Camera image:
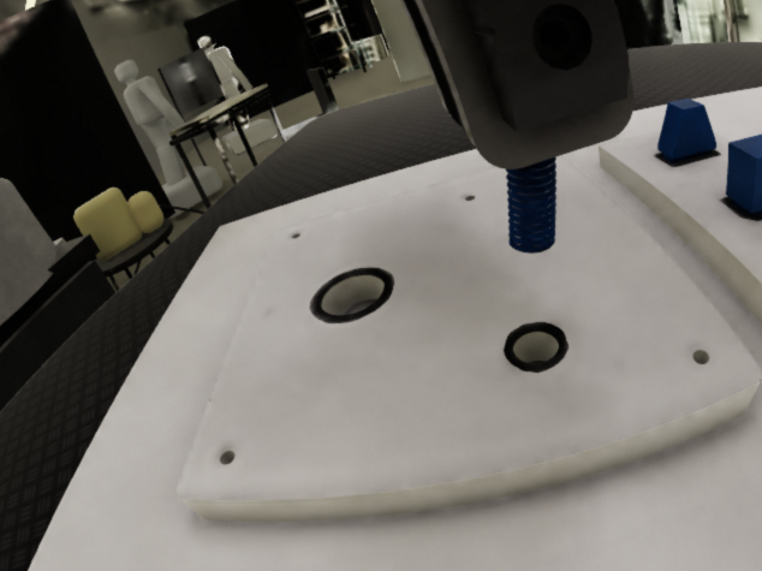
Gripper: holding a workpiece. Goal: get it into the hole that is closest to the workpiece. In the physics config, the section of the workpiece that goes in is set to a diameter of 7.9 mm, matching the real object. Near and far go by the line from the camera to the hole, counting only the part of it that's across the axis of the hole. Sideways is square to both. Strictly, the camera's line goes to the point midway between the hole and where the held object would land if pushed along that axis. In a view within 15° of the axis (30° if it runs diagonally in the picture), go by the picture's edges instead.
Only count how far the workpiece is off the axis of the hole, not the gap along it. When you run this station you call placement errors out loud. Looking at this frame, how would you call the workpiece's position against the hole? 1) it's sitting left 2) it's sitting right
2
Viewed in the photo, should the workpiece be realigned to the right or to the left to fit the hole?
Left
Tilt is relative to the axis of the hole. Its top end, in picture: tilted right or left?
right
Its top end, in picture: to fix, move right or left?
left
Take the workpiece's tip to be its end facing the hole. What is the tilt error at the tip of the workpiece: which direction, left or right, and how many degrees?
Left, 7°
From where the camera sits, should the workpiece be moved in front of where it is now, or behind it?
in front
